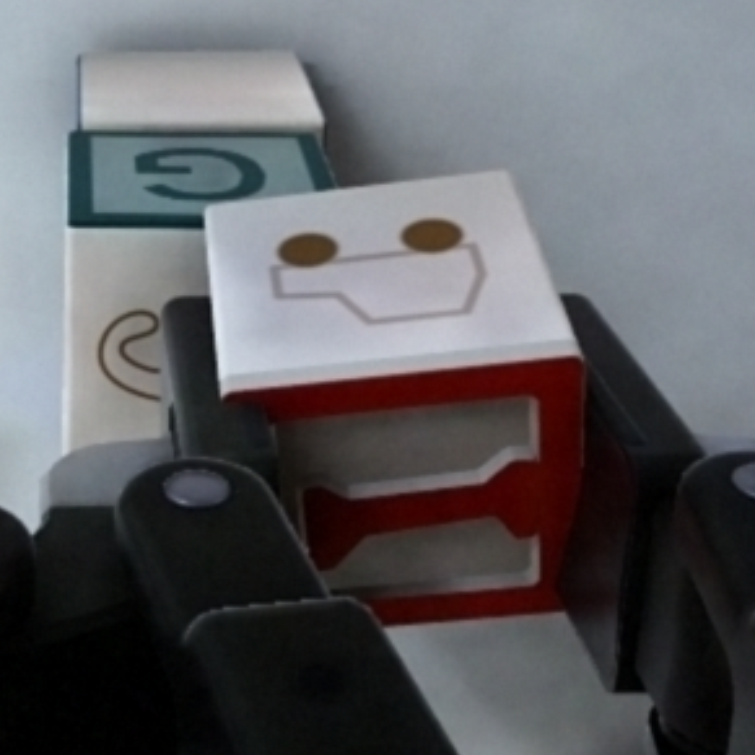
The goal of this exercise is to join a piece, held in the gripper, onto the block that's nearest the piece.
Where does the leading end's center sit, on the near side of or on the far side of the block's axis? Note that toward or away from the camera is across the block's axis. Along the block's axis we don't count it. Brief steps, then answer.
Leading end at [364, 305], block at [204, 354]
Gap along the axis ≈ 3.6 mm
Pushed straight on, it lands at [359, 290]
Its miss has a component of 25.6 px to the near side
Scale that way ≈ 8.51 px/mm
Offset = 25.6 / 8.51 = 3.0 mm
=> Near side

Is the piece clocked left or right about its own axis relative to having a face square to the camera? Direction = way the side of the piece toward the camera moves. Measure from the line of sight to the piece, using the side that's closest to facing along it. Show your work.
Across its leading end, its midline runs from [218, 321] to [514, 288]
Square to the camera, that would run from [221, 334] to [512, 275]
So it's rolled about 6° right
=> Right

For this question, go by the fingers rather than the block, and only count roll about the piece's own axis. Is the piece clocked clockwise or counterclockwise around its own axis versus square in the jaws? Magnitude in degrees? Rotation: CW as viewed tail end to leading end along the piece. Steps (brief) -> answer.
Across its leading end, its midline runs from [218, 321] to [514, 288]
Square in the fingers, that would run from [218, 303] to [512, 307]
So it's rolled about 9° counterclockwise
=> 9° counterclockwise

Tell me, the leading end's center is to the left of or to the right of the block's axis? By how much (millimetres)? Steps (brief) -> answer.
Leading end at [364, 305], block at [204, 354]
Gap along the axis ≈ 3.6 mm
Pushed straight on, it lands at [359, 290]
Its miss has a component of 165.8 px right
Scale that way ≈ 9.57 px/mm
Offset = 165.8 / 9.57 = 17.3 mm
=> 17.3 mm right

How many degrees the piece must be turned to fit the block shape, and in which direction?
9° clockwise

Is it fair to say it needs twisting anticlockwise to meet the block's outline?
No

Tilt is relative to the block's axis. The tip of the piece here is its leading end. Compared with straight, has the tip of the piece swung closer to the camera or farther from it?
closer

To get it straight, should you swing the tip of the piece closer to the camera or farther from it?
farther

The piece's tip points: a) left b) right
b

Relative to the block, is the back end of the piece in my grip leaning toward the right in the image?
No
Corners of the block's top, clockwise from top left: [64, 222], [358, 225], [336, 480], [61, 475]
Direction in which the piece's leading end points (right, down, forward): [0.05, -0.55, 0.83]
